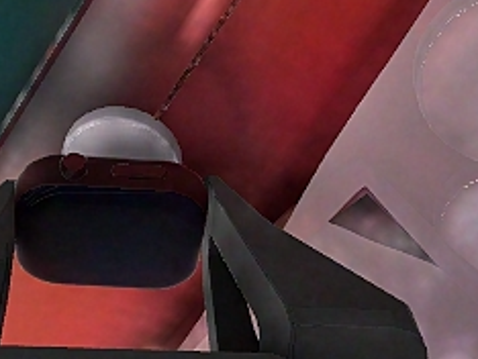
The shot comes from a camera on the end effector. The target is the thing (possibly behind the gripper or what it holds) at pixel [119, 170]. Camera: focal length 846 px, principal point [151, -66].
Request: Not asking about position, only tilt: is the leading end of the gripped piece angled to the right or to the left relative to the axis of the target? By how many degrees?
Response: left, 9°
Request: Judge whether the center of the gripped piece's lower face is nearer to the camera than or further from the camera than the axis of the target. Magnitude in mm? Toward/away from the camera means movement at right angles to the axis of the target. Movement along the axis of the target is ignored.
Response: further, 1.7 mm
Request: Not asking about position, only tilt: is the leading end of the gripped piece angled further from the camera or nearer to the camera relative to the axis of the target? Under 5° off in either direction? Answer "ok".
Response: nearer
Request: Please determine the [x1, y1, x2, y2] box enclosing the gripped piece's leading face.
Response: [25, 146, 203, 250]
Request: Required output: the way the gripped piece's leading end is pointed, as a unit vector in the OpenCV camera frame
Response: [0.02, -0.60, 0.80]
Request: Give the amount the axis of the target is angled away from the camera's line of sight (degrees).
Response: 39°
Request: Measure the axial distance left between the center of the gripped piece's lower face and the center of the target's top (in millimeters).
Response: 9.4 mm
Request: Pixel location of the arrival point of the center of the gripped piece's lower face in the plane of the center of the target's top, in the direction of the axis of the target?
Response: [117, 175]
